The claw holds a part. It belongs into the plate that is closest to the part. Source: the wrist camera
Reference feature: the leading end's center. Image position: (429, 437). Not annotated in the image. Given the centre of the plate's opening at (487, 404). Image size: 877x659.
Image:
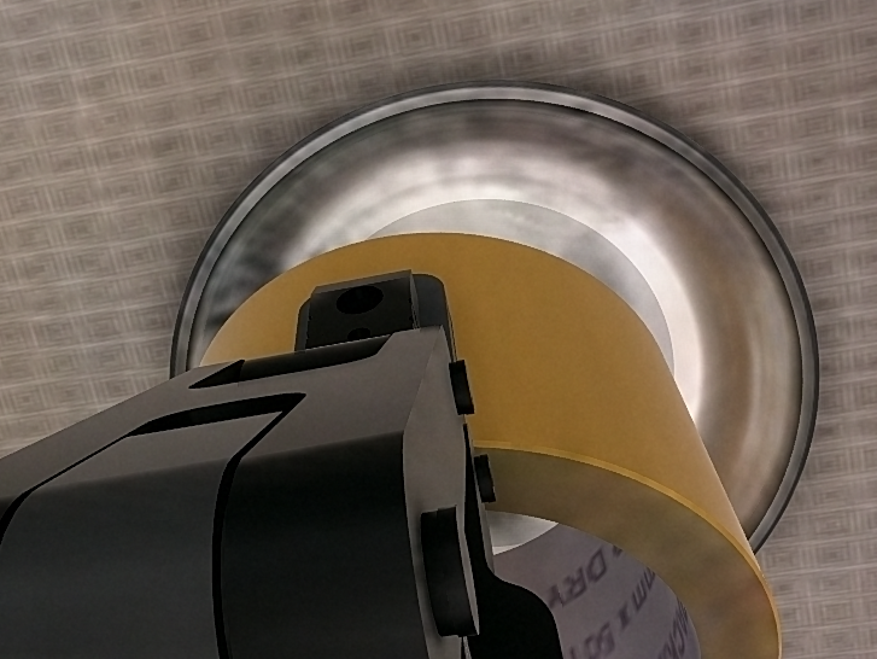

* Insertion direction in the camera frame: [0.06, -0.23, 0.97]
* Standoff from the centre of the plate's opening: 13.1 mm
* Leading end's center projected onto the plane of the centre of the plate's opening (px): (427, 408)
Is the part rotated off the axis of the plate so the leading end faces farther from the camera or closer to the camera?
Closer
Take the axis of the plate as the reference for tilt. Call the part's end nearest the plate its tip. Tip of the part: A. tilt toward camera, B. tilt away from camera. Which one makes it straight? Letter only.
B
